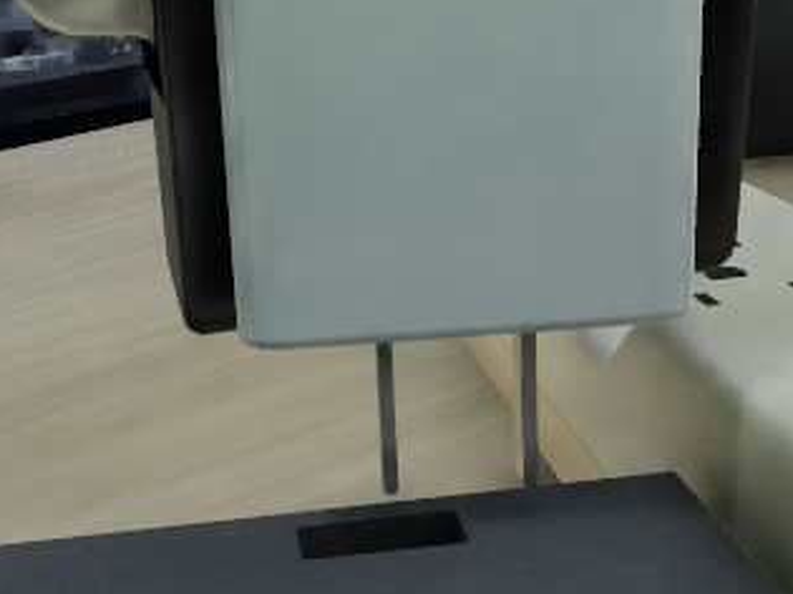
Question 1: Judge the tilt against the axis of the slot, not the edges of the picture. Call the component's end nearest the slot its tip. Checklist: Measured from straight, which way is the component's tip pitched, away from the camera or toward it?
The tip is pitched 5° toward the camera.

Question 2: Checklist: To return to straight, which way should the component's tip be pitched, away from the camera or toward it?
The tip should be pitched 5° away from the camera.

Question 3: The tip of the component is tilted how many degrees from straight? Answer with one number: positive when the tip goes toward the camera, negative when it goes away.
+5°

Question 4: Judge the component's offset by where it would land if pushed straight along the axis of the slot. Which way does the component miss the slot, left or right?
right

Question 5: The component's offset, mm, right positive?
7.4 mm

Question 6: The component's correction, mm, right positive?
-7.4 mm

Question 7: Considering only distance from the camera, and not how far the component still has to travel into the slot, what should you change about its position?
Move it closer to the camera

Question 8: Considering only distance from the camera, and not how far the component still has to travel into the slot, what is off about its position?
It is too far from the camera

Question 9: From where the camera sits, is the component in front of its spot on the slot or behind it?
behind
